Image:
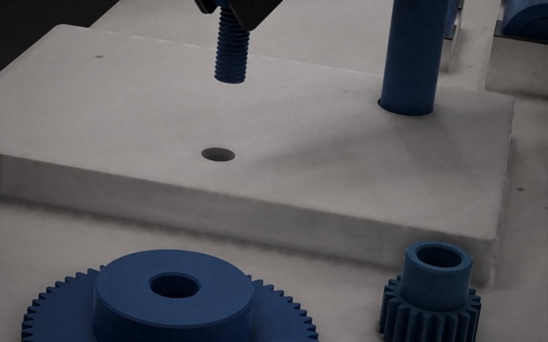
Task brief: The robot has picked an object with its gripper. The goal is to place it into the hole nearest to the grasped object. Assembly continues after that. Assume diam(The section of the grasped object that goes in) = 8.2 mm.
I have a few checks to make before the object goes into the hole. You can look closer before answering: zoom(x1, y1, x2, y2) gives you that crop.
zoom(80, 0, 340, 260)
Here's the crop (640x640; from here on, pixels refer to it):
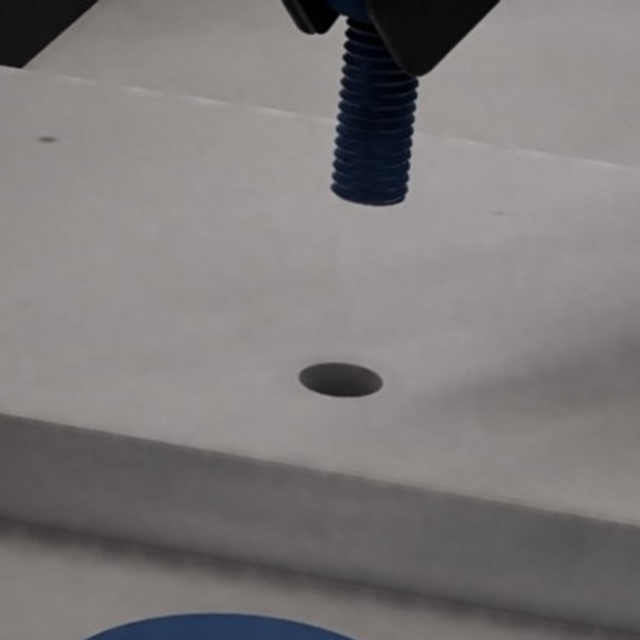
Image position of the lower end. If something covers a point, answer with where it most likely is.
[368, 194]
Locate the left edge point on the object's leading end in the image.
[329, 190]
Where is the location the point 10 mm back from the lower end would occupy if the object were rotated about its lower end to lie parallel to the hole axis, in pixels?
[376, 104]
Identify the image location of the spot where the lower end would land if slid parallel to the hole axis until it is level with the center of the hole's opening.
[351, 395]
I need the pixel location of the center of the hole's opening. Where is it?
[341, 379]
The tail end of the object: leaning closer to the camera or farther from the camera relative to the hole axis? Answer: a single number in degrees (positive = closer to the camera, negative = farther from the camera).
0
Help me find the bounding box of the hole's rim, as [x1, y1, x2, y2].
[299, 362, 382, 396]
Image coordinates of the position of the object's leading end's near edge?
[367, 208]
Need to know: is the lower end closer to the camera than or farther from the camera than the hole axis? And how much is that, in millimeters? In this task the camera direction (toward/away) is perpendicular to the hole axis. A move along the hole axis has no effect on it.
4.0 mm closer
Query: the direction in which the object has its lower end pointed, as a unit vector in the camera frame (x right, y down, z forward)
[-0.10, 0.91, 0.41]
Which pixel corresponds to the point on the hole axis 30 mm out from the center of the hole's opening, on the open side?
[362, 118]
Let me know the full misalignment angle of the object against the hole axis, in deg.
1
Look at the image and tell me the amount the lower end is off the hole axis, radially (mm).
4.2
